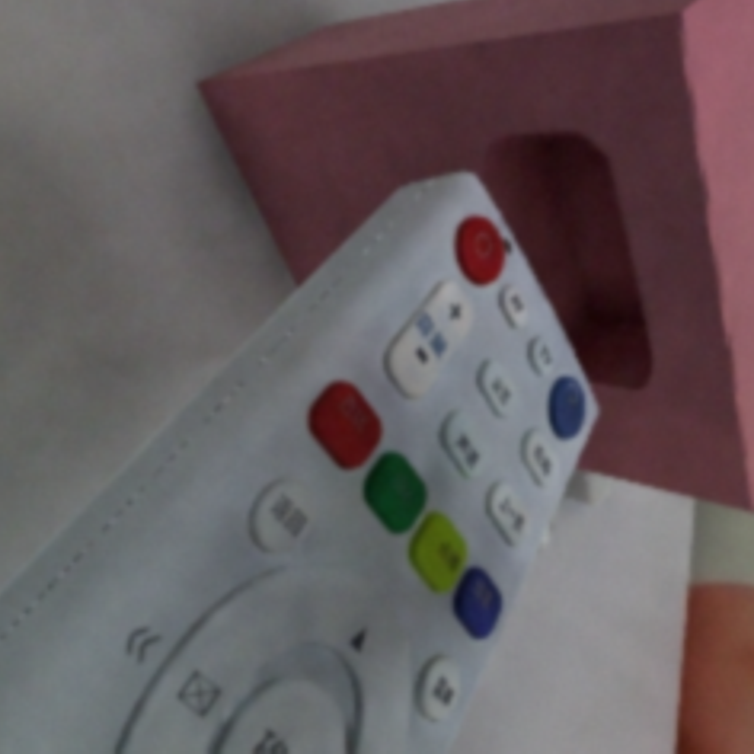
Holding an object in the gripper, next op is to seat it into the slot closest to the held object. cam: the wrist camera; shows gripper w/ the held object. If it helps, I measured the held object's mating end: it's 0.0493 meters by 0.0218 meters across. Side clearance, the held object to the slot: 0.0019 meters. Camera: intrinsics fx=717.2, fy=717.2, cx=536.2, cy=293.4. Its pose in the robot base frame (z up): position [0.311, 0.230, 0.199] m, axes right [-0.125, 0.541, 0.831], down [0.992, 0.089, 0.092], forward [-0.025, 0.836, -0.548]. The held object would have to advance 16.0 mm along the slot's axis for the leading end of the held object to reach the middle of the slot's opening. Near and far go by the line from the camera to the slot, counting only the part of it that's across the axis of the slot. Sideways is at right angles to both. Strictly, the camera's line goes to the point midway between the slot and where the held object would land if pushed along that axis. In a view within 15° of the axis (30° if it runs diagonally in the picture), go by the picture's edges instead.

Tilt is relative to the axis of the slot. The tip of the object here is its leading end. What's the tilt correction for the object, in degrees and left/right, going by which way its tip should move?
7° right
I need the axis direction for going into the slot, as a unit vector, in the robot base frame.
[-0.63, 0.78, 0.00]
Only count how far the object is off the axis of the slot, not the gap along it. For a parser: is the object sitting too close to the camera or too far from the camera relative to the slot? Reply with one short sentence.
It is too close to the camera.
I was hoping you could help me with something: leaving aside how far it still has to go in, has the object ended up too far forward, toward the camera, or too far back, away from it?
forward
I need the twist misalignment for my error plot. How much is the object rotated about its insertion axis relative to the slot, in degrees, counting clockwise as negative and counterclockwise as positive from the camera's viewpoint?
8°
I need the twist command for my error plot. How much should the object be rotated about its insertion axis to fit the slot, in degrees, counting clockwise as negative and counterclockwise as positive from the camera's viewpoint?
-8°
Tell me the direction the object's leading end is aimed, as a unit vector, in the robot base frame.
[-0.68, 0.72, -0.11]
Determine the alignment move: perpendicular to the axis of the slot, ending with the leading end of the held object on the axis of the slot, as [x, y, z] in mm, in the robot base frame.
[3.6, 2.9, 2.2]
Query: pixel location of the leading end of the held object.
(508,299)
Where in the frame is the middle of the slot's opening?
(571,271)
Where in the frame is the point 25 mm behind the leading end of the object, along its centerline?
(434,411)
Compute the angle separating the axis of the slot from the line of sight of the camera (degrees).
45
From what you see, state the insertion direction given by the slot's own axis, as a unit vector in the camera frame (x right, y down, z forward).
[0.50, -0.55, 0.67]
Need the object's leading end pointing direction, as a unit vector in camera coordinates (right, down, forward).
[0.39, -0.62, 0.68]
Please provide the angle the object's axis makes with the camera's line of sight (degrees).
49
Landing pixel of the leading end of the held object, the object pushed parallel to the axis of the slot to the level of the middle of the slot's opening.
(555,248)
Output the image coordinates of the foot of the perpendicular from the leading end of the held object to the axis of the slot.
(526,323)
